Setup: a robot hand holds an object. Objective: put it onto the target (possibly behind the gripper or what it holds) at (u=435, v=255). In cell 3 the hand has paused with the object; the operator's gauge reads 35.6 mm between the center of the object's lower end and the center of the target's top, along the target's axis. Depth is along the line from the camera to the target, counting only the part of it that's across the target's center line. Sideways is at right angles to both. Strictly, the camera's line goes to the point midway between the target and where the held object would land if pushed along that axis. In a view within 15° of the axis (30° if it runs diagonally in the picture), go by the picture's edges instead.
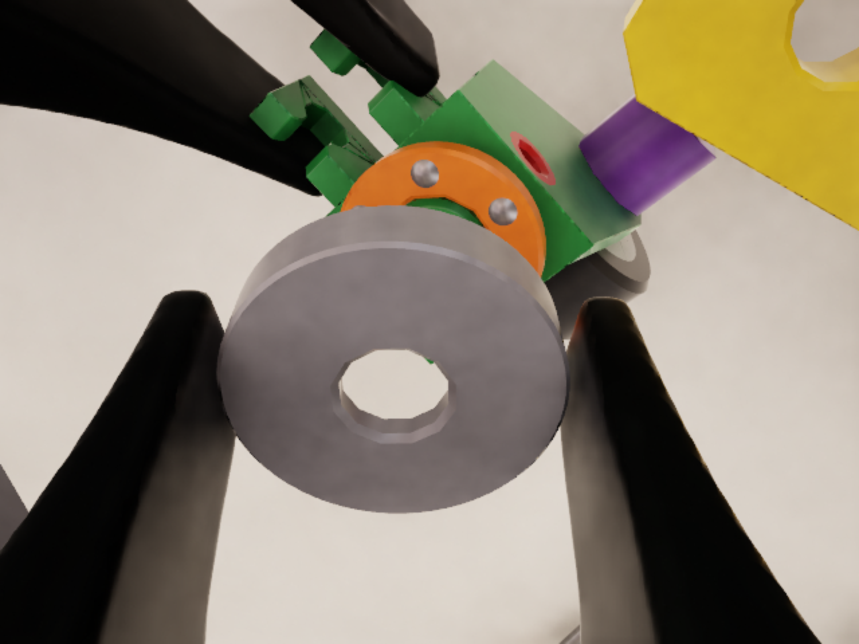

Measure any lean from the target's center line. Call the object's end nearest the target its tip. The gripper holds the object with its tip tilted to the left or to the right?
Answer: The tip is tilted to the left.

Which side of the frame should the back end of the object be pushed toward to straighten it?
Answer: Left

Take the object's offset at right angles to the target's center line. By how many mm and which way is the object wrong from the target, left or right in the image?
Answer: 2.7 mm right

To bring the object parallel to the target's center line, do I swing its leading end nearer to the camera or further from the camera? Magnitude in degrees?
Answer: 0°
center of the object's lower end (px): [396, 350]
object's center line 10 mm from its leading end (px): [394, 395]
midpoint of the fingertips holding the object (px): [395, 335]
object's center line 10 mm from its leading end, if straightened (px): [375, 386]
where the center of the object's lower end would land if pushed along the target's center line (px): [450, 258]
